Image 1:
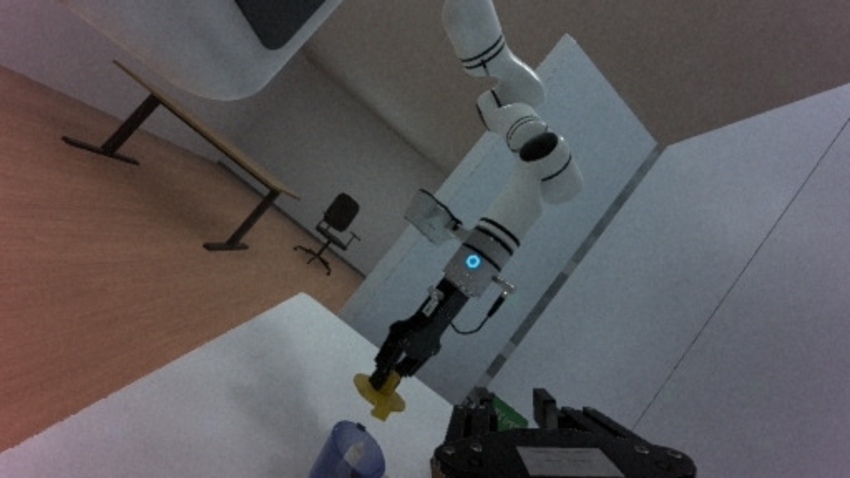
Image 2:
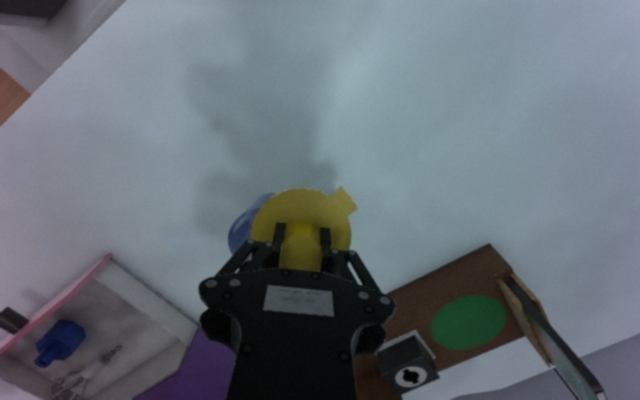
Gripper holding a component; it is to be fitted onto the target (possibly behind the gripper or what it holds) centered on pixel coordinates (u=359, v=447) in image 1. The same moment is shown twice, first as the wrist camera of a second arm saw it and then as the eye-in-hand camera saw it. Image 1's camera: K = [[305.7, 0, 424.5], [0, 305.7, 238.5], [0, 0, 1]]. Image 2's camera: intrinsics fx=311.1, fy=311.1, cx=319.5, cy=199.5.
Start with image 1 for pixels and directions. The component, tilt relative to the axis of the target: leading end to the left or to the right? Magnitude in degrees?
right, 9 degrees
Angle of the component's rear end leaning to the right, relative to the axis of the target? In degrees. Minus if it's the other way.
-9
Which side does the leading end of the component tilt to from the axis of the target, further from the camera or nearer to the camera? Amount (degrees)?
nearer, 4 degrees
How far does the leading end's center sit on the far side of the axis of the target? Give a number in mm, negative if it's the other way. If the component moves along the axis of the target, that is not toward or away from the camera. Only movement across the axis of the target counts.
37.2
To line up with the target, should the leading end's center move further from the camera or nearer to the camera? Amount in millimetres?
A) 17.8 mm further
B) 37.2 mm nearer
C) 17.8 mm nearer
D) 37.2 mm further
B
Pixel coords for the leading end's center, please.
(374, 400)
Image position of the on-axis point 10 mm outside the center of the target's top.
(365, 439)
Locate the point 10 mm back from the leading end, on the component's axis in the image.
(379, 392)
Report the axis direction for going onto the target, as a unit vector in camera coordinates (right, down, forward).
[-0.63, 0.78, -0.07]
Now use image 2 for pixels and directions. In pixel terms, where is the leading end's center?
(301, 231)
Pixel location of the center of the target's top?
(268, 243)
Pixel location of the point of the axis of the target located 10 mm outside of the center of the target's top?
(266, 250)
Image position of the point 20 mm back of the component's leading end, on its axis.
(301, 242)
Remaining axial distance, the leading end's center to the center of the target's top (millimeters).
28.5 mm
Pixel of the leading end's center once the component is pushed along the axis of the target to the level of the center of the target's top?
(302, 212)
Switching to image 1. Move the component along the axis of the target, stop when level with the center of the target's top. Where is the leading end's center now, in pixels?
(359, 420)
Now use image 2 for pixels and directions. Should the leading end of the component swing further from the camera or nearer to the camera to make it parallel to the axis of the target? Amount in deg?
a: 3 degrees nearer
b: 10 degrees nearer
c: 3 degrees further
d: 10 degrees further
b
